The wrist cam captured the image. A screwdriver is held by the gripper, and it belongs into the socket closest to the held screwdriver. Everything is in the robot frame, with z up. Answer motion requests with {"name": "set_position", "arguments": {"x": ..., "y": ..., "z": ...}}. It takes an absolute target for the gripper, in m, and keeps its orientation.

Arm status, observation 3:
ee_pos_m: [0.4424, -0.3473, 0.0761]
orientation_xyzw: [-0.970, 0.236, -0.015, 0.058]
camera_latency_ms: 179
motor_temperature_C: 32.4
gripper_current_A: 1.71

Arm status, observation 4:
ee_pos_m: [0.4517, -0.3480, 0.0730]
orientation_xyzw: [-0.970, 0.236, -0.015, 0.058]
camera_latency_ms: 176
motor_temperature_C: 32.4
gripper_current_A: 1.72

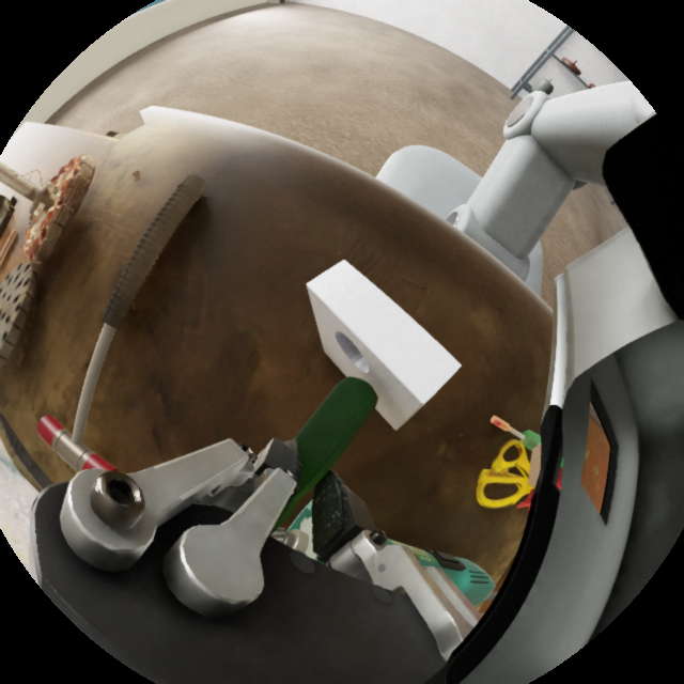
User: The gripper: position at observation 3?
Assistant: [0.4424, -0.3473, 0.0761]
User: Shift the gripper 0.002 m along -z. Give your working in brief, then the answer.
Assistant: Now at [0.4517, -0.3480, 0.0730]
Move by [0.0000, 0.0000, -0.0020]
x: 0.4517 + 0.0000 = 0.4517
y: -0.3480 + 0.0000 = -0.3480
z: 0.0730 - 0.0020 = 0.0710
=> {"name": "set_position", "arguments": {"x": 0.4517, "y": -0.3480, "z": 0.0710}}
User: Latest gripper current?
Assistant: 1.72 A
